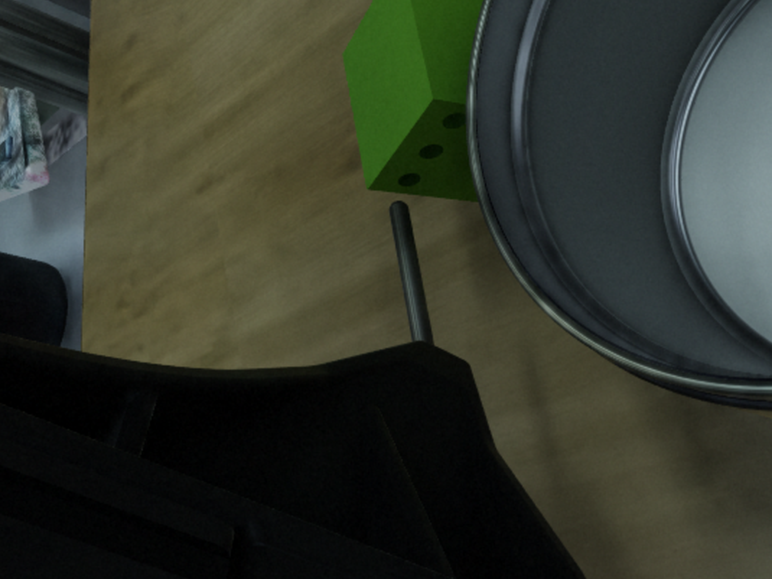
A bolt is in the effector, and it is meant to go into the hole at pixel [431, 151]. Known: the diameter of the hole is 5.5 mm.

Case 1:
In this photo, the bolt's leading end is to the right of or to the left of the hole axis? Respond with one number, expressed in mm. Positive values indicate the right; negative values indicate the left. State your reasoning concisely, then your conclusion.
Leading end at x=397, y=204, hole at x=431, y=151
Gap along the axis ≈ 14.1 mm
Pushed straight in, it lands at x=387, y=150
Its miss has a component of 42.8 px to the left
Scale that way ≈ 4.46 px/mm
Offset = 42.8 / 4.46 = 9.6 mm
So: -9.6
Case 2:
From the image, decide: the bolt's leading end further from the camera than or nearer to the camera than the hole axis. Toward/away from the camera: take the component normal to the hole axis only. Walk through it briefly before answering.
Leading end at x=397, y=204, hole at x=431, y=151
Gap along the axis ≈ 14.1 mm
Pushed straight in, it lands at x=387, y=150
Its miss has a component of 9.8 px nearer to the camera
Scale that way ≈ 2.52 px/mm
Offset = 9.8 / 2.52 = 3.9 mm
So: nearer
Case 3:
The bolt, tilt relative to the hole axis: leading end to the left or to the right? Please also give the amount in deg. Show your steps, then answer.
Leading end at x=397, y=204
30 mm back along its center line: x=421, y=331
If it were straight, that would be at x=422, y=330
The difference has a component of 1.5 px to the left
At about 4.95 px/mm, that's 1.5 / 4.95 = 0.3 mm
Its tail end leans asin(0.3 / 30) = 1° that way, so its leading end points to the right
So: right, 1°
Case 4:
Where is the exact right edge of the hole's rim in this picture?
x=443, y=149
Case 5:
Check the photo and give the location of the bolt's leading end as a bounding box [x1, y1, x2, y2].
[388, 199, 407, 209]
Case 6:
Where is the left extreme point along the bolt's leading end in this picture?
x=388, y=206
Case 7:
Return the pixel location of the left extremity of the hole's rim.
x=419, y=154
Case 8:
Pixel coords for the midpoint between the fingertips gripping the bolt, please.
x=422, y=374
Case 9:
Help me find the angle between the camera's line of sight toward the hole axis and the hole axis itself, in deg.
56°
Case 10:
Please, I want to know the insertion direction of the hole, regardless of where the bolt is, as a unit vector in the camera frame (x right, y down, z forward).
[-0.17, -0.88, 0.44]
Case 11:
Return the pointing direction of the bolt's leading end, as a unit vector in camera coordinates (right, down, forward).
[-0.16, -0.89, 0.43]
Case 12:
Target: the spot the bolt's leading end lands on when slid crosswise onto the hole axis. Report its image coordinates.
x=442, y=204
